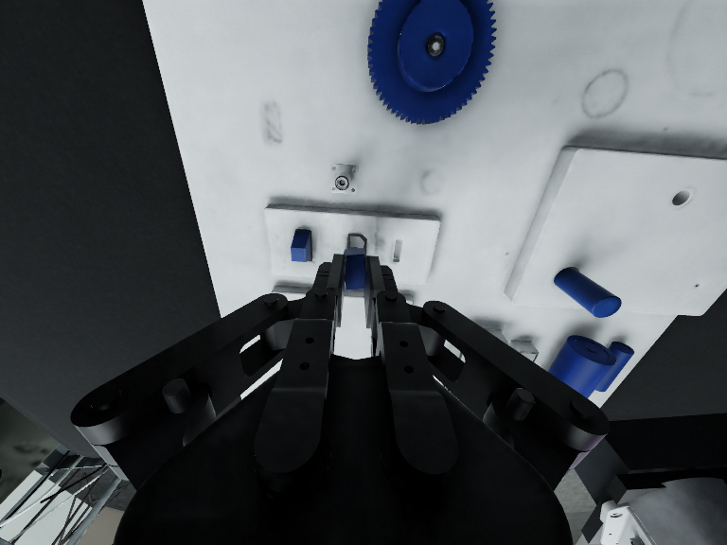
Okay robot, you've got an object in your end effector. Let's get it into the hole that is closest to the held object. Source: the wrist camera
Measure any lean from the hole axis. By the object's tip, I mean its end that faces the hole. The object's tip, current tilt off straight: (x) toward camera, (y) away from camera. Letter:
y

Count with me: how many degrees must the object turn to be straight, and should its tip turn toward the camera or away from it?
9 degrees, toward the camera.

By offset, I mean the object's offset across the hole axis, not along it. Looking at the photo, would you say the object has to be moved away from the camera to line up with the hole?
No
